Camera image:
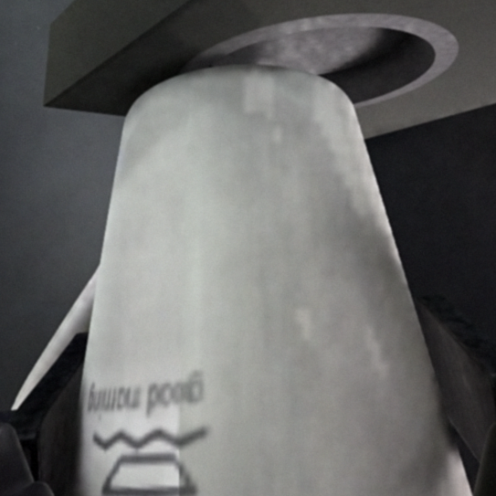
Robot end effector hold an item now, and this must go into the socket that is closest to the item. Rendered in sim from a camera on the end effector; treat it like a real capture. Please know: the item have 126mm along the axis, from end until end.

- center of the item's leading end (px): (241, 122)
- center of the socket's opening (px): (314, 80)
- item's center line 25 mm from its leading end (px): (247, 201)
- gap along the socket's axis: 9.3 mm
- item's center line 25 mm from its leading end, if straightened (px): (249, 204)
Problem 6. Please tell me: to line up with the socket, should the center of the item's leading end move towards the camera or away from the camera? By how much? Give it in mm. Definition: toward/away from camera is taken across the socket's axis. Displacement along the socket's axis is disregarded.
4.6 mm towards
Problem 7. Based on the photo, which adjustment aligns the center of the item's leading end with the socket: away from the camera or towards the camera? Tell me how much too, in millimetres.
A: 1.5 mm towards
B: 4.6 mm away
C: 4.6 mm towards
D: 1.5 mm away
C
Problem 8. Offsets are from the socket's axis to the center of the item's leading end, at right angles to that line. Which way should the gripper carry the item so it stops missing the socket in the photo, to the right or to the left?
It should carry it to the right.
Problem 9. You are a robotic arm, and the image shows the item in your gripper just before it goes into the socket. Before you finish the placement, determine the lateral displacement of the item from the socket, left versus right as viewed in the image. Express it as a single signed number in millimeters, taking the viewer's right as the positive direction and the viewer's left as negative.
-24.7 mm
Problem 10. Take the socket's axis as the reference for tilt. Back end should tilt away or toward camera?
away
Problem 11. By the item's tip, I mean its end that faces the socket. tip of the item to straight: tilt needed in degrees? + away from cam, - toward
-11°
